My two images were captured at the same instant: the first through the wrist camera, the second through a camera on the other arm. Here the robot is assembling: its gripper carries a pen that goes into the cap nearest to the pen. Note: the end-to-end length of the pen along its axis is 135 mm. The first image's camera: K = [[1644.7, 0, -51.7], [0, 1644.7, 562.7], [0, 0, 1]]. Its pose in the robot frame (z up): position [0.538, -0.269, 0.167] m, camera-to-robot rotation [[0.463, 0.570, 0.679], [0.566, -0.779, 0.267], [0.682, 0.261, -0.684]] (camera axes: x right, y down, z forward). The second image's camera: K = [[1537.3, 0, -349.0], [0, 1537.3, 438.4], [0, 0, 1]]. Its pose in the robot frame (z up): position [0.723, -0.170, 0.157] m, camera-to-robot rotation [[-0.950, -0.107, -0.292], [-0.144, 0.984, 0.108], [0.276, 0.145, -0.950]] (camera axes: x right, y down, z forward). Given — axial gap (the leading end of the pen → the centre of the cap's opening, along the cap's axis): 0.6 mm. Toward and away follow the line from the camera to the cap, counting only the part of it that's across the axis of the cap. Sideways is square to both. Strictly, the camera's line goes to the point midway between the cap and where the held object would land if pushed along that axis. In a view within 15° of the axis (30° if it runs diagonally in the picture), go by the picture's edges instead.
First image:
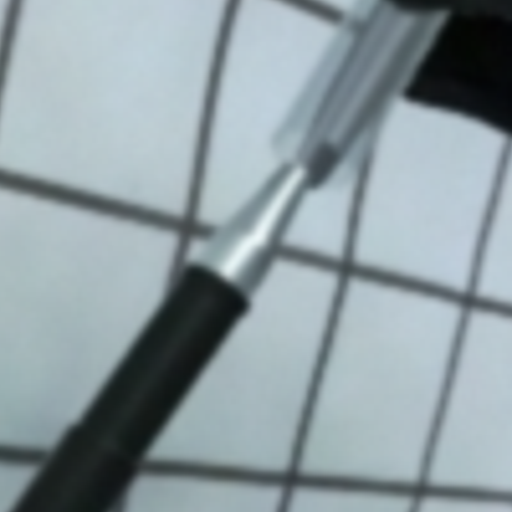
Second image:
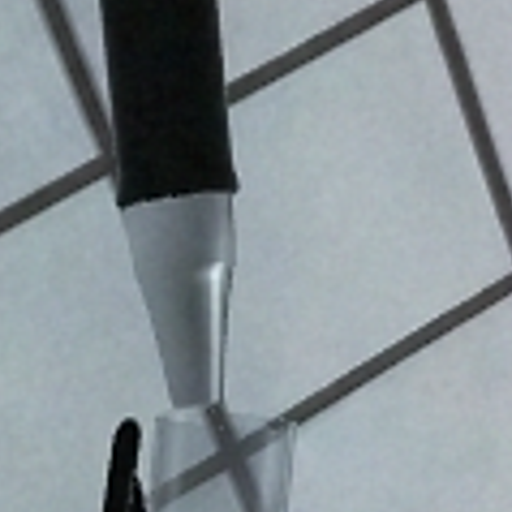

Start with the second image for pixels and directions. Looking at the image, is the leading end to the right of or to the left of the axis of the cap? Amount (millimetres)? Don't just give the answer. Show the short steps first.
Leading end at (197, 407), cap at (224, 419)
Gap along the axis ≈ 0.6 mm
Pushed straight in, it lands at (197, 416)
Its miss has a component of 28.1 px to the left
Scale that way ≈ 14.52 px/mm
Offset = 28.1 / 14.52 = 1.9 mm
Final answer: Left, 1.9 mm
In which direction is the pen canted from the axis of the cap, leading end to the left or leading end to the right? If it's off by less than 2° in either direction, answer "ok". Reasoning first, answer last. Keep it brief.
Leading end at (197, 407)
20 mm back along its center line: (170, 137)
If it were straight, that would be at (222, 131)
The difference has a component of 51.9 px to the left
At about 14.55 px/mm, that's 51.9 / 14.55 = 3.6 mm
Its tail end leans asin(3.6 / 20) = 10° that way, so its leading end points to the right
Final answer: Right
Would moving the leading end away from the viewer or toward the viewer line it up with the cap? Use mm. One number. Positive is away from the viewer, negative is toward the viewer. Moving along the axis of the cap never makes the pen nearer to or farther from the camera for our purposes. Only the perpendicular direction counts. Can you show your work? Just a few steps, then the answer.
The second image: leading end at (197, 407), cap at (224, 419)
The first image: leading end at (299, 169), cap at (311, 159)
Let g be the gap along the axis, d the offset away from the second image's camera, and s the offset to the right in the second image
s ≈ -1.9 mm
In the second image it looks 0.7 mm out along the axis: 0.99 g + 0.11 d = 0.7
In the first image it looks -0.6 mm across the axis (right is positive): -1.0 d - 0.07 s = -0.6
Solving: g = 0.6 mm, d = 0.7 mm
Final answer: -0.7
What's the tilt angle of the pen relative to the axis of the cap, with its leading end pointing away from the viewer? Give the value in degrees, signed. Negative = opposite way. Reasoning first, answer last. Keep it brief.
If it were straight, the pen would be seen about 84° from end-on
It's seen about 89° from end-on
Its tail end leans 89 - 84 = 5° away from the viewer, so its leading end points toward the viewer
Final answer: -5
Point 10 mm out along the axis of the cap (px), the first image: (267, 234)
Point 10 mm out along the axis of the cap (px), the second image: (237, 281)
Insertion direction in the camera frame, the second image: [-0.04, 0.99, 0.15]
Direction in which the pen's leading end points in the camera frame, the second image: [0.10, 1.00, 0.00]
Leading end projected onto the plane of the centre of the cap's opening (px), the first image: (301, 165)
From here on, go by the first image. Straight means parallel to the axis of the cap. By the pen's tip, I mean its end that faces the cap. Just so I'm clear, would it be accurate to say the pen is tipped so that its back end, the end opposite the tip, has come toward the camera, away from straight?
No
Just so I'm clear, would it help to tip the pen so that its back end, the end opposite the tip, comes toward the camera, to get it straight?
Yes
